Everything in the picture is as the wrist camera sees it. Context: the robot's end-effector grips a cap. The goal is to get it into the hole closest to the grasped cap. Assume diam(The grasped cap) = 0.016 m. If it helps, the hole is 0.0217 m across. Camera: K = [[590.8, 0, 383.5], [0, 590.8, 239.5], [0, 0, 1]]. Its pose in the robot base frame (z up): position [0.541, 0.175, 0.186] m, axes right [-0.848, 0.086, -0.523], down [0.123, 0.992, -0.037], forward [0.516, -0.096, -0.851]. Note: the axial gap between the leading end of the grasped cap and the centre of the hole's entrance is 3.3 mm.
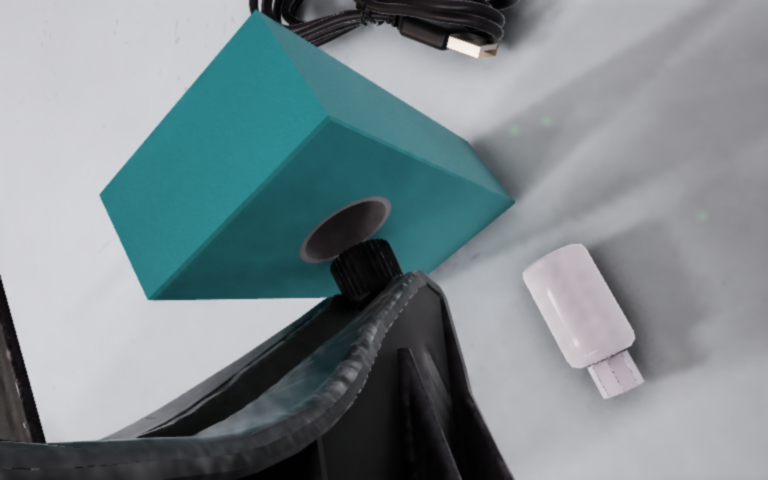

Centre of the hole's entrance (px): [346, 231]
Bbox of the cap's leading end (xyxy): [329, 237, 387, 272]
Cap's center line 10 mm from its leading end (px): [375, 290]
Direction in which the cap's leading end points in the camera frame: [-0.42, -0.83, 0.37]
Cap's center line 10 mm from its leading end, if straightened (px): [379, 288]
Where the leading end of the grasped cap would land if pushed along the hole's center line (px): [352, 245]

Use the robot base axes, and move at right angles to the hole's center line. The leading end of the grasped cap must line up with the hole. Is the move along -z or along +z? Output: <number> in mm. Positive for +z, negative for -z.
+8.0

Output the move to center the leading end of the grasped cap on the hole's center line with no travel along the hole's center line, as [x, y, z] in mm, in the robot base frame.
[-4.1, -2.6, 8.0]

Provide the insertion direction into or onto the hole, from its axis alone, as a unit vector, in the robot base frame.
[0.52, -0.85, 0.00]

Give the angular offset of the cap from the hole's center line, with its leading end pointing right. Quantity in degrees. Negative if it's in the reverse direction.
+6

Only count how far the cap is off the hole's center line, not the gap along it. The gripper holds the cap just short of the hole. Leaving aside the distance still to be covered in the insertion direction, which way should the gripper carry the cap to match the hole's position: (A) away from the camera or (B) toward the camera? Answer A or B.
B

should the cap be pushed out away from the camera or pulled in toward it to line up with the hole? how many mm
pulled in toward the camera, 9.3 mm

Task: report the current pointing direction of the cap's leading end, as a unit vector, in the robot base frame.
[0.45, -0.89, -0.06]
